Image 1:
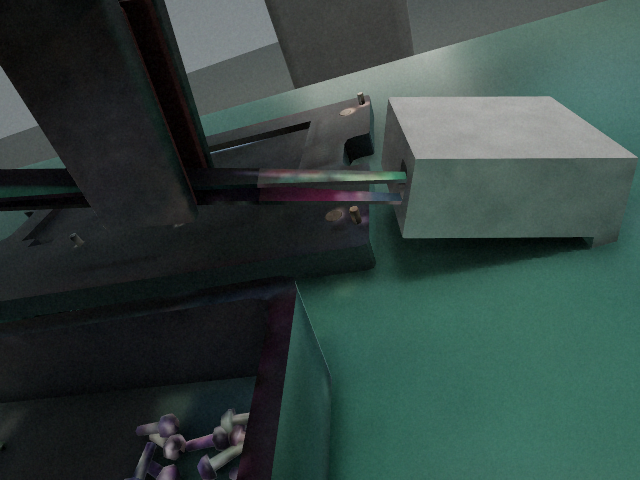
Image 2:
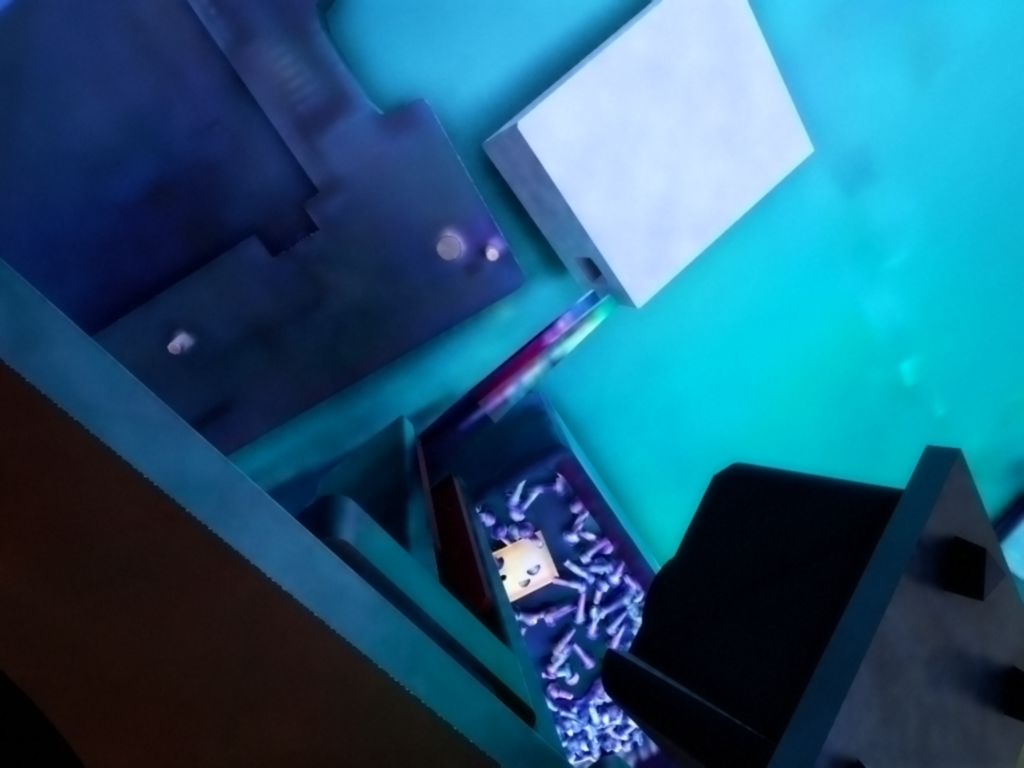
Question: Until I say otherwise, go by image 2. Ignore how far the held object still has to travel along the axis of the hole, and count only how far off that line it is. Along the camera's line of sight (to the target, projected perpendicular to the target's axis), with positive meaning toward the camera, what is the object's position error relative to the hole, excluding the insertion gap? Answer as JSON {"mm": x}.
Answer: {"mm": -1}
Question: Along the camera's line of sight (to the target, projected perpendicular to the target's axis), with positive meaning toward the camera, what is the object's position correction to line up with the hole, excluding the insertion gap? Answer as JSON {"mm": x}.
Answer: {"mm": 1}
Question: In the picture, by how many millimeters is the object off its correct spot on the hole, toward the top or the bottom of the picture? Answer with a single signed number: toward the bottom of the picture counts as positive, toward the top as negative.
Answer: +6 mm
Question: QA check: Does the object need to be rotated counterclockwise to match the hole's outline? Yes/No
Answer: Yes
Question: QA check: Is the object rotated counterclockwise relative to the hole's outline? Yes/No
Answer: No
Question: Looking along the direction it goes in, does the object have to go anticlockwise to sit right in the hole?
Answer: Yes
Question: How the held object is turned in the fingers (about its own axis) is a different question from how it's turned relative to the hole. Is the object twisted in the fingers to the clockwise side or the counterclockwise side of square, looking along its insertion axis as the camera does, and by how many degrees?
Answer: the clockwise side, 6.3 degrees
